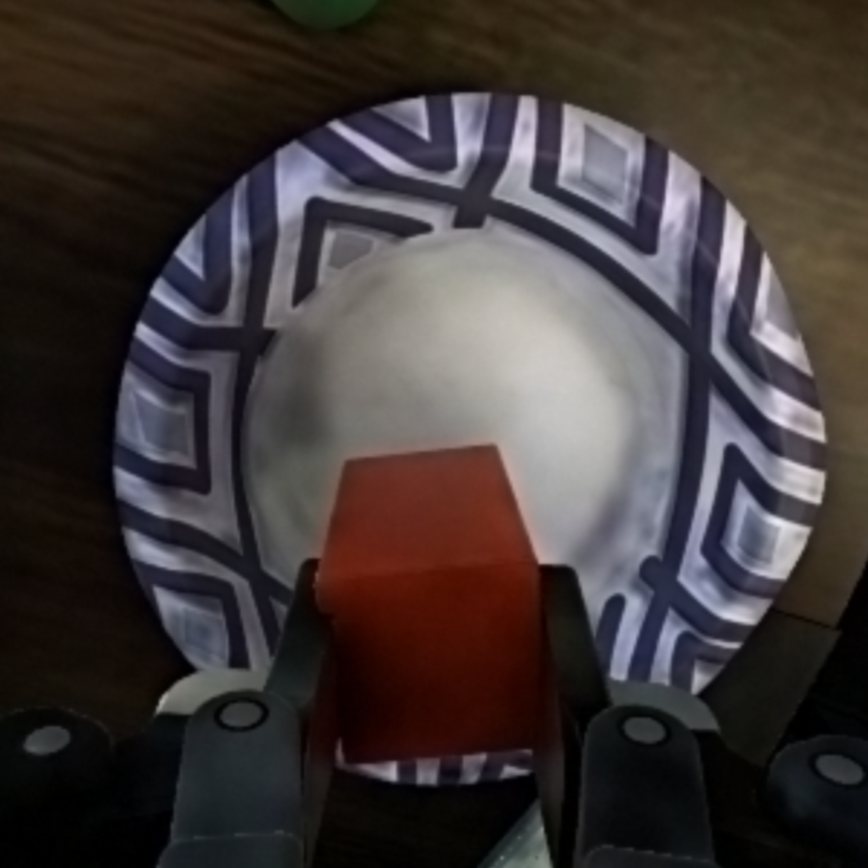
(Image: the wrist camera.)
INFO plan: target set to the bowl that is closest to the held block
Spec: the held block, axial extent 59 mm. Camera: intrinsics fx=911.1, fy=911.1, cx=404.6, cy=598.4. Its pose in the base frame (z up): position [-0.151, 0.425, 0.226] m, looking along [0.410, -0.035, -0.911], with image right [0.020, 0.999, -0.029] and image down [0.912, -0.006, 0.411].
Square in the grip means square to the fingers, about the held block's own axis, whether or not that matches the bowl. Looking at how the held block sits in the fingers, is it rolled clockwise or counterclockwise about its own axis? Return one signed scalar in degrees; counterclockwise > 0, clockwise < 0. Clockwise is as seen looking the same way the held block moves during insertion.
8
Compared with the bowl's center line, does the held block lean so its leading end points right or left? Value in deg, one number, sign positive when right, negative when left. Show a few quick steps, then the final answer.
Leading end at (427, 523)
50 mm back along its center line: (434, 638)
If it were straight, that would be at (425, 638)
The difference has a component of 8.6 px right
At about 6.88 px/mm, that's 8.6 / 6.88 = 1.2 mm
Its rear end leans asin(1.2 / 50) = 1° that way, so its leading end points left
So: -1
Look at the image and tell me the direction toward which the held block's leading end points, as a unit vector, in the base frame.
[0.00, -0.03, -1.00]
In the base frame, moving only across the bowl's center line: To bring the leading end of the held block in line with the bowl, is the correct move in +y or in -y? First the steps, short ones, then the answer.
Move right ≈ 7.1 mm, along [-0.03, 1.00, 0.00]
Move away from the camera ≈ 0.4 mm, along [1.00, 0.03, 0.00]
y: 7.1 × 1.0 + 0.4 × 0.03 = 7.1 mm
So: +y
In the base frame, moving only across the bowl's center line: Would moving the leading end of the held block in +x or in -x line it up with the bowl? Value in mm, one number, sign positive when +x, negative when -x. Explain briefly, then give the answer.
Move right ≈ 7.1 mm, along [-0.03, 1.00, 0.00]
Move away from the camera ≈ 0.4 mm, along [1.00, 0.03, 0.00]
x: 7.1 × -0.03 + 0.4 × 1.0 = 0.2 mm
So: 0.2
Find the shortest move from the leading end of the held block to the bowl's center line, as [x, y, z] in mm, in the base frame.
[0.2, 7.1, 0.0]
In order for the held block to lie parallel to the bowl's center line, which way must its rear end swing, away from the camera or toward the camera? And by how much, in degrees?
0 deg
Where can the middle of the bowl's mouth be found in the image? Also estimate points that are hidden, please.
(461, 493)
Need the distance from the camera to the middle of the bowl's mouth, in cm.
19.8 cm
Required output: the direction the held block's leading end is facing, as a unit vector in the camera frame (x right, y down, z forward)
[0.00, -0.41, 0.91]
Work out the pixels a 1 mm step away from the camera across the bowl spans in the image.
4.5
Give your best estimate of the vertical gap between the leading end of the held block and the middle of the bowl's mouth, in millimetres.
19.9 mm
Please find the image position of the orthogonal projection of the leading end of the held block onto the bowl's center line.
(464, 524)
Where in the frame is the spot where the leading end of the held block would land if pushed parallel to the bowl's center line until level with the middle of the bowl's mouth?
(428, 492)
